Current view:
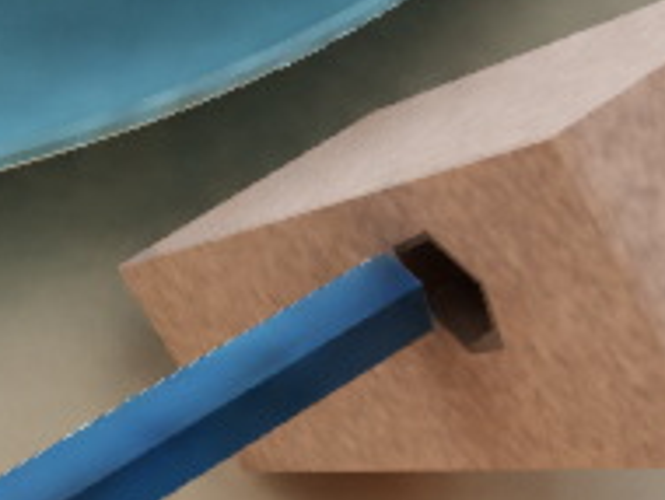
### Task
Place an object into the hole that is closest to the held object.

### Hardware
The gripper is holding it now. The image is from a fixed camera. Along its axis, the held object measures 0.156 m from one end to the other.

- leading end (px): (402, 290)
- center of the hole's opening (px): (449, 293)
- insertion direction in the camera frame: [0.72, -0.55, 0.43]
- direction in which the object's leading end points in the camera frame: [0.71, -0.51, 0.49]
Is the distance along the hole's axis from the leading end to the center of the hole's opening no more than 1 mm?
yes
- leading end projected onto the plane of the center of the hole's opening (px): (406, 287)
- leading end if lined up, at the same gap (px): (444, 296)
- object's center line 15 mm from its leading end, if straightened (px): (230, 403)
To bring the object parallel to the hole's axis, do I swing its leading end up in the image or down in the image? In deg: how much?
2° up
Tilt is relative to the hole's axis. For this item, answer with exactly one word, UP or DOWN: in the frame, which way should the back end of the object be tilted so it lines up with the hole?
DOWN
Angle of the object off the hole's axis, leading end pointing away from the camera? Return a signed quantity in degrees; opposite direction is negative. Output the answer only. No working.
4
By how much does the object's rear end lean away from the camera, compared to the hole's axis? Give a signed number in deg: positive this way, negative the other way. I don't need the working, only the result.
-4
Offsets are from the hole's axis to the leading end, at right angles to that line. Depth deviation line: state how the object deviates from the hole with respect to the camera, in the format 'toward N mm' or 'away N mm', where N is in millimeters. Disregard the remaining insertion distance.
away 5 mm
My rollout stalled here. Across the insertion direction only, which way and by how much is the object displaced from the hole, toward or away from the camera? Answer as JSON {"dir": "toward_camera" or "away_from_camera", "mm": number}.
{"dir": "away_from_camera", "mm": 5}
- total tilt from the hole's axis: 4°
